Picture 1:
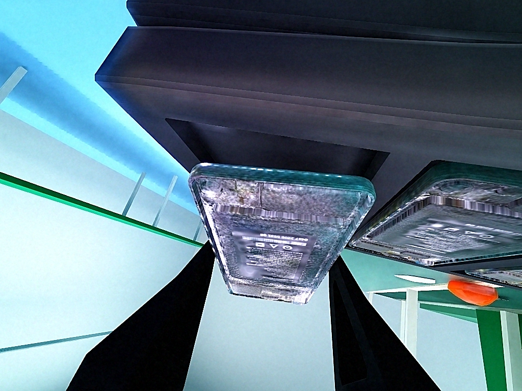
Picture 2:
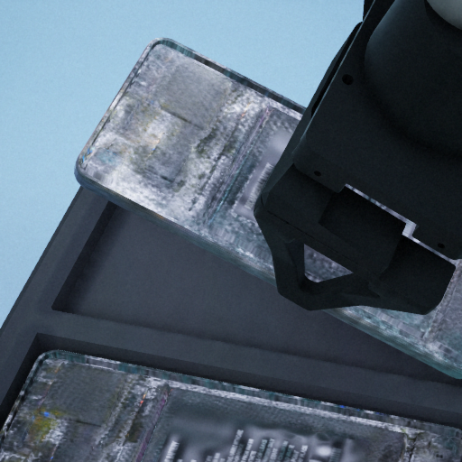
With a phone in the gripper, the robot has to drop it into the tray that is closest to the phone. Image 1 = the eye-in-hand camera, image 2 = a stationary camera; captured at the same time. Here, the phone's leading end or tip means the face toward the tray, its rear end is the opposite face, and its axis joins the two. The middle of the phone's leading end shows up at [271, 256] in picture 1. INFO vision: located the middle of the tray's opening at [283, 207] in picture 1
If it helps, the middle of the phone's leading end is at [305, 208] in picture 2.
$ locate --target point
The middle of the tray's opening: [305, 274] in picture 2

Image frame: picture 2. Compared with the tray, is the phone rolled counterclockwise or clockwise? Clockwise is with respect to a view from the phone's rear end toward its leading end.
Clockwise
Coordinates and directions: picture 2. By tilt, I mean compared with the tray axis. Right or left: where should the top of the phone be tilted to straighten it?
left
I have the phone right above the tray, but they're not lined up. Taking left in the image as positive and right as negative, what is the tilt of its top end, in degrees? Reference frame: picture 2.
-15.4°
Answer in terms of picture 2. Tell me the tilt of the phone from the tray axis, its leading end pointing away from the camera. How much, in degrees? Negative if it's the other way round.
15.3
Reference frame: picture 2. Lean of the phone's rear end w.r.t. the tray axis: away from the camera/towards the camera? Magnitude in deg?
Towards, 15.3 degrees
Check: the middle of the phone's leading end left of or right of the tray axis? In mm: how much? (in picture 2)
Right, 0.4 mm
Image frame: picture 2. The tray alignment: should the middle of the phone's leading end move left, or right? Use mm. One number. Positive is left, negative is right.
0.4
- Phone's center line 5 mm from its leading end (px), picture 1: [271, 263]
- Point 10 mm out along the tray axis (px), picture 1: [280, 220]
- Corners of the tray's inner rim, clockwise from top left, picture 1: [164, 117], [397, 143], [328, 241], [253, 224]
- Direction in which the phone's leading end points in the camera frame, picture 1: [0.12, -0.76, 0.63]
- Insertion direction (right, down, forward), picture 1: [0.26, -0.91, 0.32]
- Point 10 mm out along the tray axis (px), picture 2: [305, 256]
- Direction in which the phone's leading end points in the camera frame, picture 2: [-0.22, 0.49, 0.84]
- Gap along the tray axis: 36.2 mm
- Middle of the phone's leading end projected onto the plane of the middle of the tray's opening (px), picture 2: [306, 274]
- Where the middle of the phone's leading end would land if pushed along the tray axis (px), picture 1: [283, 207]
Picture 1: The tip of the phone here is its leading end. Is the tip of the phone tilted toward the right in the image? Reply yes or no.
no
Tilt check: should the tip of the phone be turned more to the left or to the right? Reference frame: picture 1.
right
